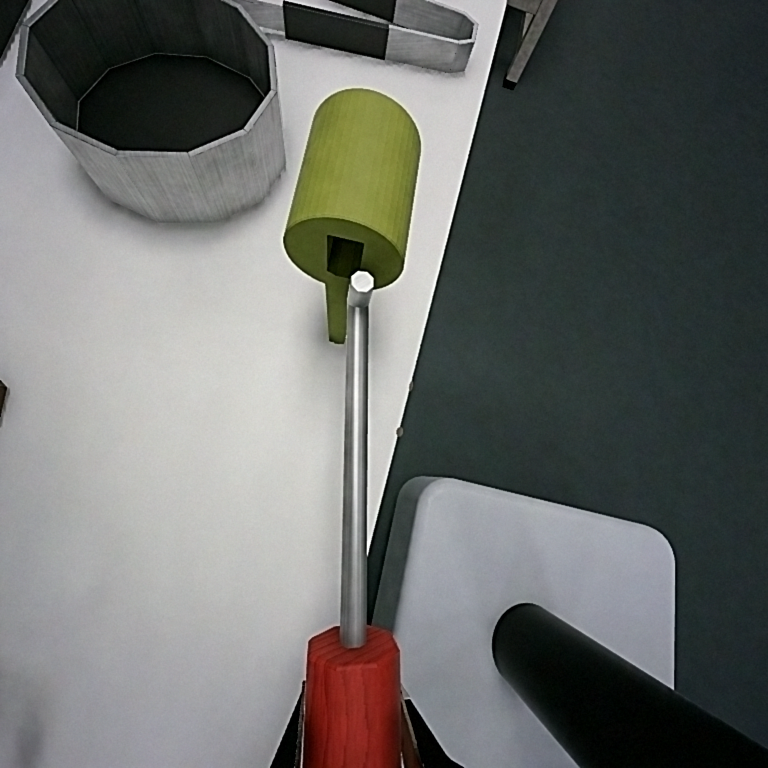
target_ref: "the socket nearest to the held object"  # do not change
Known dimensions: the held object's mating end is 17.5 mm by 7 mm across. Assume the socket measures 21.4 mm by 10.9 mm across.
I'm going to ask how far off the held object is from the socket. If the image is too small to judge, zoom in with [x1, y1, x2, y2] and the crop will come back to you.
[220, 160, 520, 460]
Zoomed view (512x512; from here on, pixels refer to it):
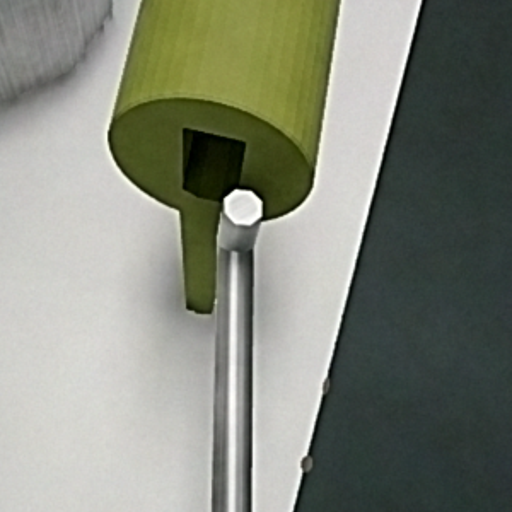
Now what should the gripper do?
Swing the held object's tail end 9° left, pivoting on its leading end. Shift the held object 6 mm left and 3 mm closer to the camera. Then guide it straight in.
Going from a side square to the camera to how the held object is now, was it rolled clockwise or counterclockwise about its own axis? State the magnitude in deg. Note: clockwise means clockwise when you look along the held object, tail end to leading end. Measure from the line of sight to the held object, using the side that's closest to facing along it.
5° clockwise
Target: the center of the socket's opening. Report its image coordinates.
(211, 170)
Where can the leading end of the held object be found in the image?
(238, 213)
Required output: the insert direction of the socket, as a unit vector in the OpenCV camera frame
[0.14, -0.96, 0.26]
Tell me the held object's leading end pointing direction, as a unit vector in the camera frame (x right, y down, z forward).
[0.00, -0.97, 0.24]
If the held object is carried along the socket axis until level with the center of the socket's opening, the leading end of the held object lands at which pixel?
(243, 187)
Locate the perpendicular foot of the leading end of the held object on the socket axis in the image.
(206, 197)
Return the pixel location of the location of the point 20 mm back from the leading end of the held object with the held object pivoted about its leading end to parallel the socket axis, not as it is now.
(220, 311)
